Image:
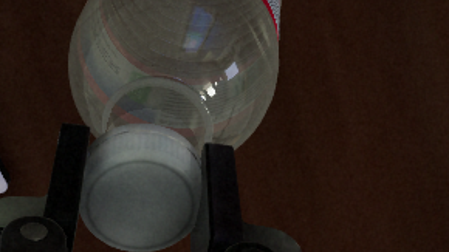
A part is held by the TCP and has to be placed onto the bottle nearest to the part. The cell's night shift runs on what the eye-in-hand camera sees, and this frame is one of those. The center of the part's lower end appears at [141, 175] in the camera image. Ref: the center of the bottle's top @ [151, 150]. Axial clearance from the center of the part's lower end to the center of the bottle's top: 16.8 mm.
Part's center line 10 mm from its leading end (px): [140, 201]
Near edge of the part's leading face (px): [154, 123]
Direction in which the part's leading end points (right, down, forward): [-0.03, -0.43, 0.90]
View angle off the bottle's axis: 34 degrees
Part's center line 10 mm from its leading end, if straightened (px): [134, 200]
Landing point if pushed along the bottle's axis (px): [151, 136]
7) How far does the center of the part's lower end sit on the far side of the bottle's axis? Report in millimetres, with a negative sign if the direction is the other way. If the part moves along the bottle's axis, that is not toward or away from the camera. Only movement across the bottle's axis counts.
-4.1
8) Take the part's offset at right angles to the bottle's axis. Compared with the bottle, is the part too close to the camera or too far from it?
Too close
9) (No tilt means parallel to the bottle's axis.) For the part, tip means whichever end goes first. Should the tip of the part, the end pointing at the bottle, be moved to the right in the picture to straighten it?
Yes
